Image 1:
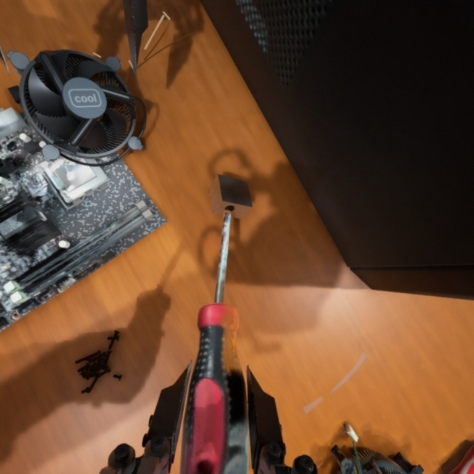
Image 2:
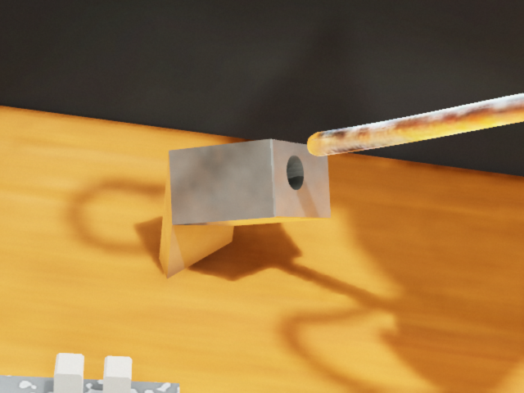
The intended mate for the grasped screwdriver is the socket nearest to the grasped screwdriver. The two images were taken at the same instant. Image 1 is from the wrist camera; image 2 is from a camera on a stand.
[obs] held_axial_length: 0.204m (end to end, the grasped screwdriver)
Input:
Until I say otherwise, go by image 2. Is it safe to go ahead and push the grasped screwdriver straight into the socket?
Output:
Not yet. Tilt the grasped screwdriver's back end 10.6° farther from the camera, pivoting on its leading end. Move the grasped screwdriver 7.1 mm down in the image and 7.0 mm farther from the camera. Then guide it straight in.
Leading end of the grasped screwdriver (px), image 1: (227, 211)
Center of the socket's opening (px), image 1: (229, 208)
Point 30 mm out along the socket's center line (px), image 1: (234, 234)
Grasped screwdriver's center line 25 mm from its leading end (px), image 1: (226, 233)
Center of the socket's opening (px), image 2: (295, 172)
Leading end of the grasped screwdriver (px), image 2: (312, 145)
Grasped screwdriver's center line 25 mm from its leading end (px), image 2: (388, 135)
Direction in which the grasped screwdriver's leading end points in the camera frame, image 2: [-0.76, 0.07, 0.64]
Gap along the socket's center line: 9.8 mm
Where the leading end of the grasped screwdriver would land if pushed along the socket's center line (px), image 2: (281, 148)
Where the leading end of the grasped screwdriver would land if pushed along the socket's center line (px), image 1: (225, 203)
